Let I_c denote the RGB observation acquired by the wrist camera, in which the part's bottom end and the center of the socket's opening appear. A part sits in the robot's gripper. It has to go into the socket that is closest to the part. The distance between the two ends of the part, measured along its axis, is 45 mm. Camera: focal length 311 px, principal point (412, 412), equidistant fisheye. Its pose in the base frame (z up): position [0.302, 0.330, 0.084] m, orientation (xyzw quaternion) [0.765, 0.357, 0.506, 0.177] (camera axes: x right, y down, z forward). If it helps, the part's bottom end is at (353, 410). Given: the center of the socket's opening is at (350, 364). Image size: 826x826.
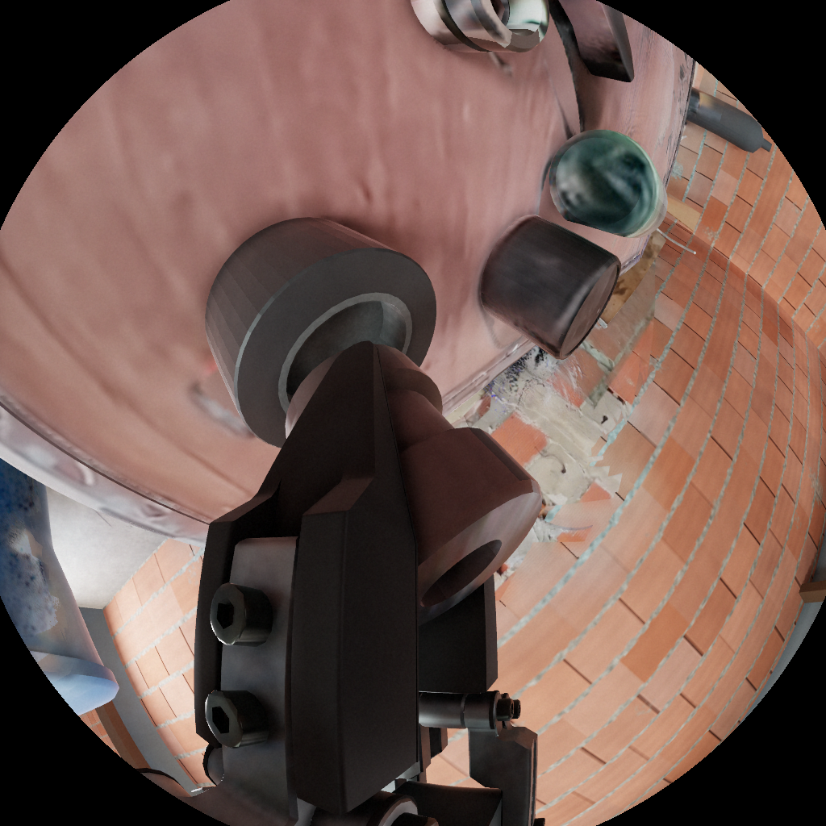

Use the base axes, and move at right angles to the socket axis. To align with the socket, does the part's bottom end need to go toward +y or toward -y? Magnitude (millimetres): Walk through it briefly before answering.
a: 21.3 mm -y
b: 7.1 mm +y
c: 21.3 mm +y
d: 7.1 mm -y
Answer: Move to the right ≈ 7.1 mm, along [-0.01, 1.00, 0.00]
Move further from the camera ≈ -0.1 mm, along [1.00, 0.01, 0.00]
y: 7.1 × 1.0 + -0.1 × 0.01 = 7.1 mm
Answer: b

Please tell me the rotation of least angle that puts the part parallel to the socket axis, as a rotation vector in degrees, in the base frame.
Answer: [-1, 17, 0]

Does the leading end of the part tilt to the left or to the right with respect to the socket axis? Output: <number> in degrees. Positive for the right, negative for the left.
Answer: 1

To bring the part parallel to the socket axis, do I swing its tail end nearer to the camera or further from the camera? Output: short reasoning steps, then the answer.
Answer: If it were straight, the part would be seen about 57° from end-on
It's seen about 40° from end-on
Its tail end leans 57 - 40 = 17° nearer to the camera, so its leading end points further from the camera
Answer: Further

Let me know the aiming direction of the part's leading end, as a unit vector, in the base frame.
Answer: [0.28, 0.01, -0.96]
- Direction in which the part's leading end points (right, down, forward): [-0.54, -0.51, 0.67]
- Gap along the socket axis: 10.8 mm
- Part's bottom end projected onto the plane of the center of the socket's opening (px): (330, 383)
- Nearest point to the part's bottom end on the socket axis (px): (375, 389)
